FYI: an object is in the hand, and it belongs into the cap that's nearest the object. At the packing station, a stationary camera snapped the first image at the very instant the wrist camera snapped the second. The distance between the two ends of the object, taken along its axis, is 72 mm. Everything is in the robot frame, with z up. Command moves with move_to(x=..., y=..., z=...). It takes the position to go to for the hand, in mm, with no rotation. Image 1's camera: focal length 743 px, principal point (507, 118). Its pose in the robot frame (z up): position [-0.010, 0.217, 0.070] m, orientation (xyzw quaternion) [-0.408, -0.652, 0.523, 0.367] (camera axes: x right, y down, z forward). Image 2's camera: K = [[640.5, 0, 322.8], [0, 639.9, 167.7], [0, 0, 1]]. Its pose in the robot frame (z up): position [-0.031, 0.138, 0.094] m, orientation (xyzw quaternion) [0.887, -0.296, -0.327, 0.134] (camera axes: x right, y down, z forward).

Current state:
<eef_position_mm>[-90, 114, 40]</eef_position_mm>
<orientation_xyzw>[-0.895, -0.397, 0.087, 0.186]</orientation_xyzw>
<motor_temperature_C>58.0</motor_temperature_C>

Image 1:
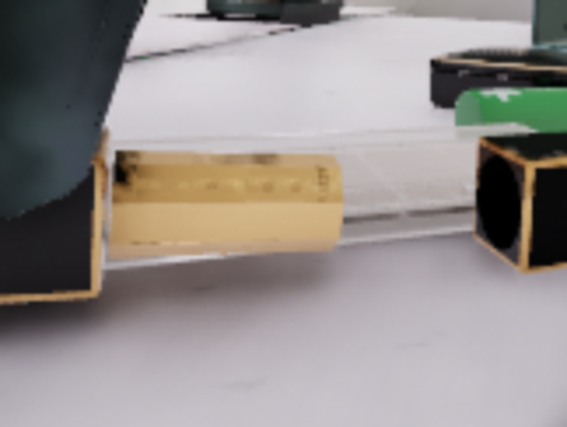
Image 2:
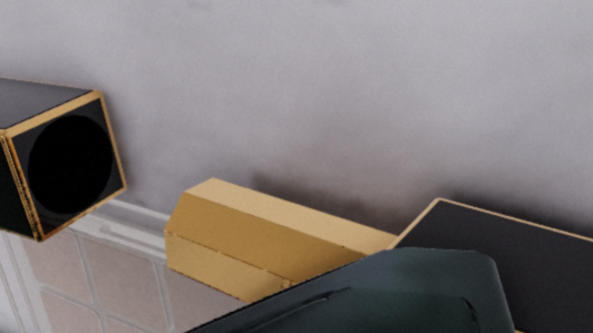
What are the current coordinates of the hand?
[-90, 114, 40]
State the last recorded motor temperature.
58.0 C
